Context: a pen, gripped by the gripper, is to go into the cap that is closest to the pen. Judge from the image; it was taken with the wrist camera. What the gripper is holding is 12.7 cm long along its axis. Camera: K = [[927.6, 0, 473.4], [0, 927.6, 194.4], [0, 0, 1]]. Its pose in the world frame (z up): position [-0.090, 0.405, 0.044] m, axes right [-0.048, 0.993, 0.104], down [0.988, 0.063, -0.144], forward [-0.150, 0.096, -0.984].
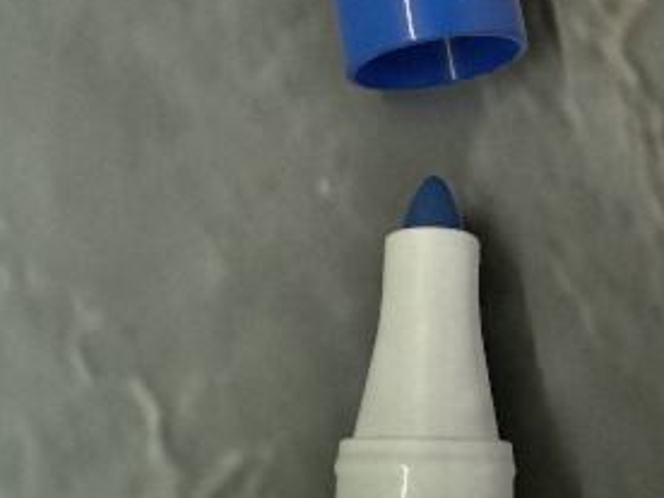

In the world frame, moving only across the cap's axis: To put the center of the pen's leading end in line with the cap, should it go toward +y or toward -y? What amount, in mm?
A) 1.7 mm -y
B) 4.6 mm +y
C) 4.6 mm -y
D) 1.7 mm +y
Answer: D
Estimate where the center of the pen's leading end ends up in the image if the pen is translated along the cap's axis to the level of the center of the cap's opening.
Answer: [414, 68]
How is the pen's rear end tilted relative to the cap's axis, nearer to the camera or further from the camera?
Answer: nearer
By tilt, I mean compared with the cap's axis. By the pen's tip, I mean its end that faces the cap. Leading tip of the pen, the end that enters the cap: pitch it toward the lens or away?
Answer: Toward the lens
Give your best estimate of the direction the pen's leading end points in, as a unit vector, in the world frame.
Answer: [-0.99, -0.02, -0.16]
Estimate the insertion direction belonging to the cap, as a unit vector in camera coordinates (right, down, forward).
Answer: [-0.18, -0.98, 0.12]
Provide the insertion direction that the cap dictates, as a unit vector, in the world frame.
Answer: [-0.97, -0.23, 0.00]
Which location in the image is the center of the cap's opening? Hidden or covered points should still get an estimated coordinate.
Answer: [437, 64]
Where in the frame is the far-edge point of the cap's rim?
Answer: [440, 83]
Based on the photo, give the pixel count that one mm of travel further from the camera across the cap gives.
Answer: 3.5
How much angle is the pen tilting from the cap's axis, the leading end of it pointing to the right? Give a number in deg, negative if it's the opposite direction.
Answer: 11
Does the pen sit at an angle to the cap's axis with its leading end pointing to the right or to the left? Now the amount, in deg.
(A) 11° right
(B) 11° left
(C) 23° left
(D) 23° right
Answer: A
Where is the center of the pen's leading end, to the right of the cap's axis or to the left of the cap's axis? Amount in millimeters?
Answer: left, 1.8 mm
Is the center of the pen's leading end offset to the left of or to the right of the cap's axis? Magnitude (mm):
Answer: left, 1.8 mm
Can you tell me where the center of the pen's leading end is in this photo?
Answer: [434, 176]
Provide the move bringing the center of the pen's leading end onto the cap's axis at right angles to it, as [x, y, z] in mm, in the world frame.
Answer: [-0.4, 1.7, 0.1]
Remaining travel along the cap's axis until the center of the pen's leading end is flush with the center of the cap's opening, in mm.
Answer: 8.5 mm
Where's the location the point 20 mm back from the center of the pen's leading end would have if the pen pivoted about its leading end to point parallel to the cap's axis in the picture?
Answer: [483, 444]
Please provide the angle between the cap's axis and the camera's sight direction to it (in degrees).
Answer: 75°
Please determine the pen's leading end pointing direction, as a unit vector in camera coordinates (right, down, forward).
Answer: [0.02, -0.95, 0.30]
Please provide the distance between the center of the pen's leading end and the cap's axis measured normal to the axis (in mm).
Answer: 1.8 mm
